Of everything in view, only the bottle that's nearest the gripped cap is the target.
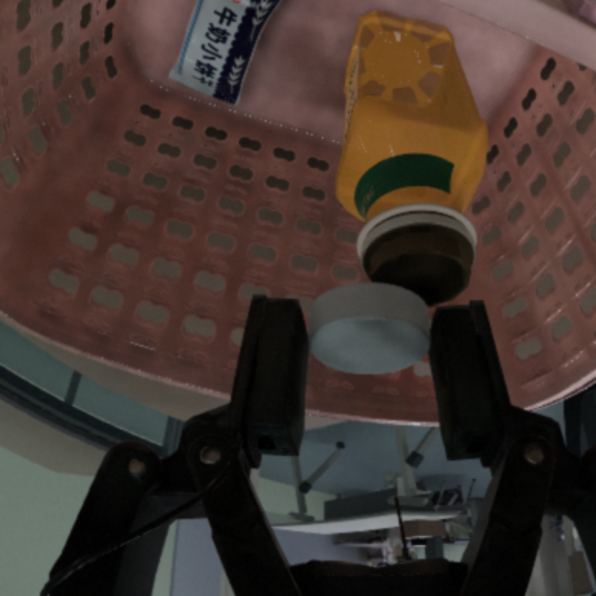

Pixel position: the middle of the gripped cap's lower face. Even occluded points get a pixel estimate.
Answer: (368, 316)

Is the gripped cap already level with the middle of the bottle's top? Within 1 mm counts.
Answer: no

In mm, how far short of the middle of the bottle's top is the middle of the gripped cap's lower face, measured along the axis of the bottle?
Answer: 8.6 mm

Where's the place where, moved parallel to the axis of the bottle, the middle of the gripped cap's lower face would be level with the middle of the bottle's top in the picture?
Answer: (368, 294)

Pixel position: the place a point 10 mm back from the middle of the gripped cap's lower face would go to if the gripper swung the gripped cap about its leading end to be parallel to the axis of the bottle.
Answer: (369, 343)

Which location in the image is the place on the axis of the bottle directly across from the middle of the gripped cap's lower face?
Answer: (422, 304)

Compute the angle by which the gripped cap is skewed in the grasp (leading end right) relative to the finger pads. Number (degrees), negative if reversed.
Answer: -1

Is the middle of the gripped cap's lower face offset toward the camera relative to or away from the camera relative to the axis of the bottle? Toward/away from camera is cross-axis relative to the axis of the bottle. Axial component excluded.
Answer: away

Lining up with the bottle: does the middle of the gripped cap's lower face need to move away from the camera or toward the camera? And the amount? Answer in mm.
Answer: toward, 6.2 mm

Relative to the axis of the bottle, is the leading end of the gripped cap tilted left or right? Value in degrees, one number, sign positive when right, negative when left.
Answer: -1
